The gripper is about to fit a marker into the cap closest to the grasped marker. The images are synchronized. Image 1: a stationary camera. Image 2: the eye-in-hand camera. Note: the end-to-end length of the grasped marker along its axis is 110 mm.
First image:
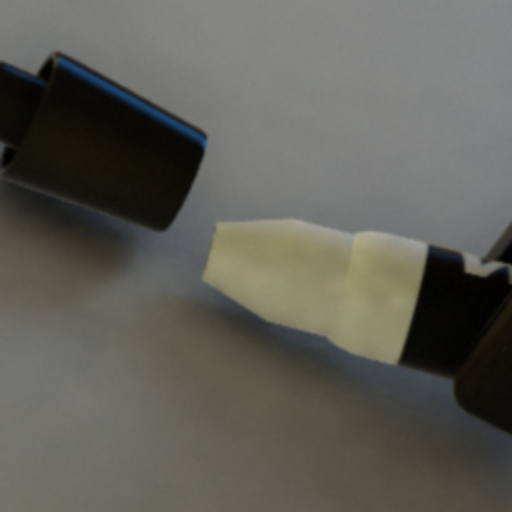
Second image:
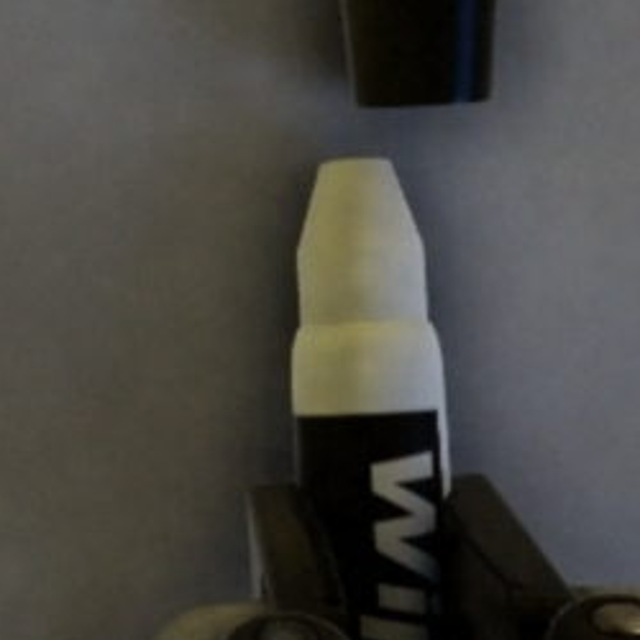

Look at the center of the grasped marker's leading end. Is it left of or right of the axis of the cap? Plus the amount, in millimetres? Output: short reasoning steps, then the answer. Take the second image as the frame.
Leading end at [354, 163], cap at [422, 100]
Gap along the axis ≈ 6.8 mm
Pushed straight in, it lands at [352, 104]
Its miss has a component of 70.1 px left
Scale that way ≈ 8.93 px/mm
Offset = 70.1 / 8.93 = 7.8 mm
Answer: Left, 7.8 mm
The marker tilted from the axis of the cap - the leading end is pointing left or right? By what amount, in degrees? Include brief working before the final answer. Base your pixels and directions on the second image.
Leading end at [354, 163]
50 mm back along its center line: [378, 599]
If it were straight, that would be at [370, 575]
The difference has a component of 8.5 px right
At about 8.59 px/mm, that's 8.5 / 8.59 = 1.0 mm
Its tail end leans asin(1.0 / 50) = 1° that way, so its leading end points left
Answer: Left, 1°
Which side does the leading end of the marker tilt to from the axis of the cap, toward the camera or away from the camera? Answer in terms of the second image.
Away
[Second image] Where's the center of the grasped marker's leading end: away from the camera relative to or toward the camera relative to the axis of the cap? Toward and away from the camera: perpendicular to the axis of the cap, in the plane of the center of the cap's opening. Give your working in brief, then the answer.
The second image: leading end at [354, 163], cap at [422, 100]
The first image: leading end at [209, 251], cap at [181, 182]
Let g be the gap along the axis, d the offset away from the second image's camera, and s the offset to the right in the second image
s ≈ -7.8 mm
In the second image it looks 6.7 mm out along the axis: 1.0 g - 0.03 d = 6.7
In the first image it looks 7.0 mm across the axis (down is positive): 0.71 d - 0.7 s = 7.0
Solving: g = 6.8 mm, d = 2.2 mm
Answer: Away
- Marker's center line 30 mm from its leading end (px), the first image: [421, 307]
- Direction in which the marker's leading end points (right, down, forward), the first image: [-0.97, -0.26, -0.03]
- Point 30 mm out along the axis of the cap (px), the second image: [430, 361]
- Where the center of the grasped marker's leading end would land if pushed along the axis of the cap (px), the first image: [164, 231]
